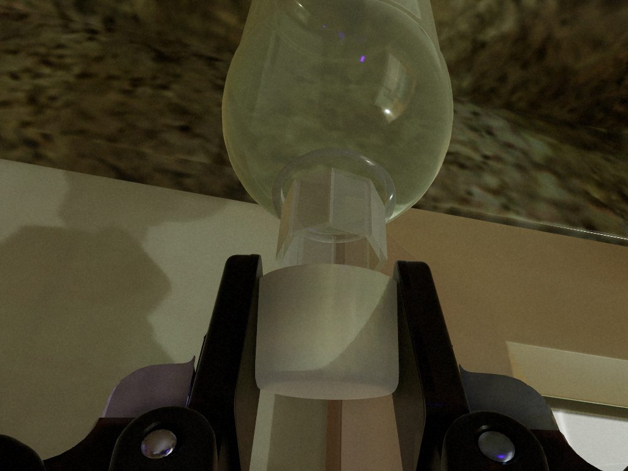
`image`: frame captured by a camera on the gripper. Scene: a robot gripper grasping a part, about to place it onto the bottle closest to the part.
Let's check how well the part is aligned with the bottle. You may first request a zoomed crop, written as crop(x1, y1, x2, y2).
crop(180, 190, 450, 460)
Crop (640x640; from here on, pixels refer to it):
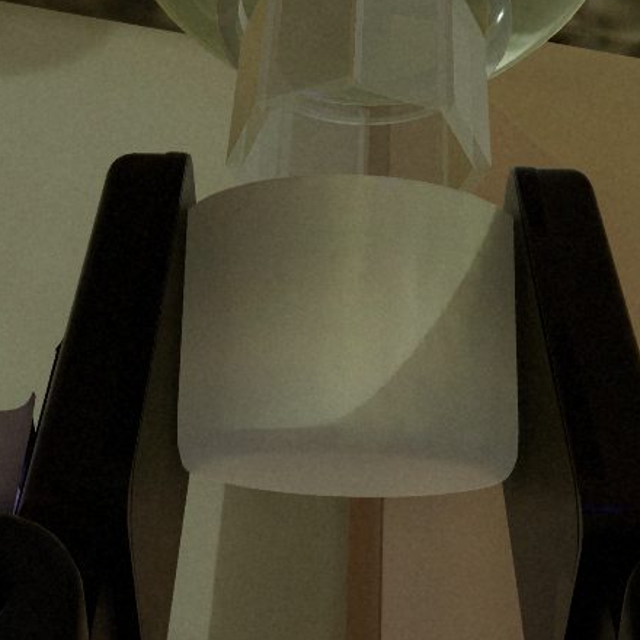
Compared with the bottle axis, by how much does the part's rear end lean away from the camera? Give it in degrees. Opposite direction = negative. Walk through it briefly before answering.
If it were straight, the part would be seen about 54° from end-on
It's seen about 71° from end-on
Its rear end leans 71 - 54 = 17° away from the camera, so its leading end points towards the camera
So: 17
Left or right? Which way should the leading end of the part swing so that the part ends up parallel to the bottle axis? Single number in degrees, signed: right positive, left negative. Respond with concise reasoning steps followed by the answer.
Leading end at (350, 234)
10 mm back along its center line: (347, 355)
If it were straight, that would be at (346, 339)
The difference has a component of 1.6 px right
At about 12.83 px/mm, that's 1.6 / 12.83 = 0.1 mm
Its rear end leans asin(0.1 / 10) = 1° that way, so its leading end points left
So: 1
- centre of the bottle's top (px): (357, 166)
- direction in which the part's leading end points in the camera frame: [0.04, -0.91, 0.41]
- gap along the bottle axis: 7.4 mm
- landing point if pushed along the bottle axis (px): (353, 165)
